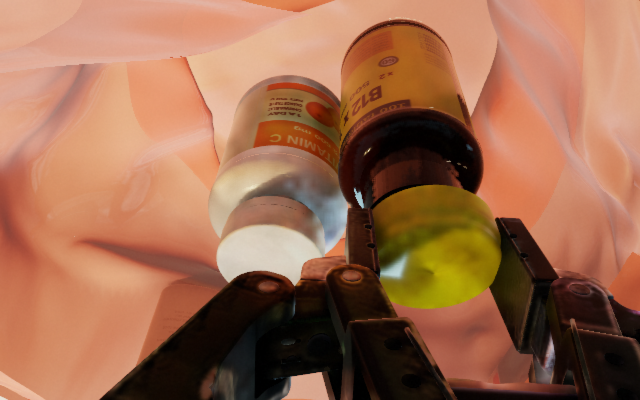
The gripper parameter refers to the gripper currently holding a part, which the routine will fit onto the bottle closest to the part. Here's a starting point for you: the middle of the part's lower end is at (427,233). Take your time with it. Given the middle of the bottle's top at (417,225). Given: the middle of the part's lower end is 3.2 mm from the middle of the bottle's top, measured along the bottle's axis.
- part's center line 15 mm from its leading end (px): (433,272)
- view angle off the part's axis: 48 degrees
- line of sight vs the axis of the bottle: 43 degrees
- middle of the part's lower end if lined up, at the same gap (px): (418,232)
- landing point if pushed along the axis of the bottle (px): (426,226)
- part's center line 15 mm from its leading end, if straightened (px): (433,269)

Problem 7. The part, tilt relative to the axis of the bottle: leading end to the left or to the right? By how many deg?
0 degrees

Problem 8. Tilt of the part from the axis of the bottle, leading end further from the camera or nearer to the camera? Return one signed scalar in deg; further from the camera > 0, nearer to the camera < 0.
-4

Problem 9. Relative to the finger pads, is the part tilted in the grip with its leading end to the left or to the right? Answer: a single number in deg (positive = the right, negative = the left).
-1

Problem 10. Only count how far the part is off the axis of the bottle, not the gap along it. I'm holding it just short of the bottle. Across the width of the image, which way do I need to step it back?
To the left.

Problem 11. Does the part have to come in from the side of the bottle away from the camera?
Yes
